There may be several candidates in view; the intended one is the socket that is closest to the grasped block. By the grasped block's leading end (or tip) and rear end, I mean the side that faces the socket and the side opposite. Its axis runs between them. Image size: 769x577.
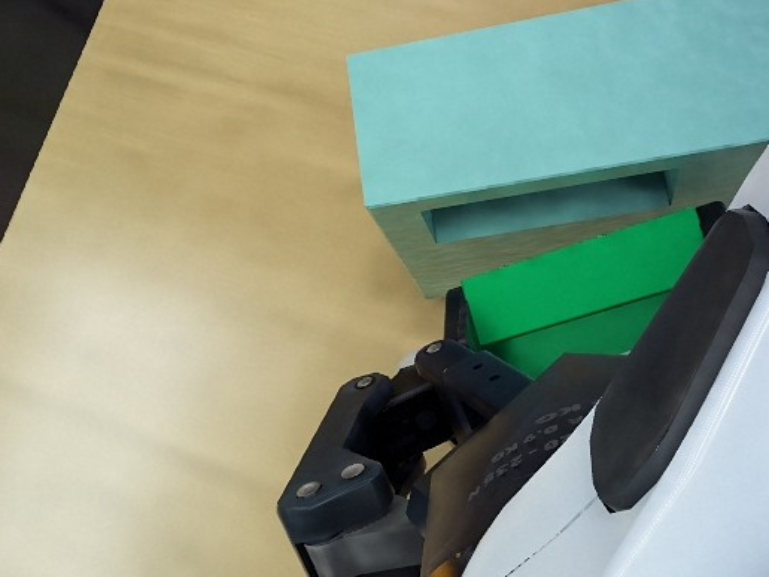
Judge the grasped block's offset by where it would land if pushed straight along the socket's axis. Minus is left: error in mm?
6 mm
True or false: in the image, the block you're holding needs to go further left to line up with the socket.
True
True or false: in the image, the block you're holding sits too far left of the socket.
False
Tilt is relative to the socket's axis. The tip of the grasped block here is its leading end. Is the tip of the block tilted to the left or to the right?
The tip is tilted to the left.
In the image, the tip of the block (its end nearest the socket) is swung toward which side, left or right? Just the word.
left
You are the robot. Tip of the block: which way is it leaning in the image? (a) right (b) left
b
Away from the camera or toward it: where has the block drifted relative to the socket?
Away from it
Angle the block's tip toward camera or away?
toward
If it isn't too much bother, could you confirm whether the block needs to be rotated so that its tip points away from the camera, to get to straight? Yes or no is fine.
No
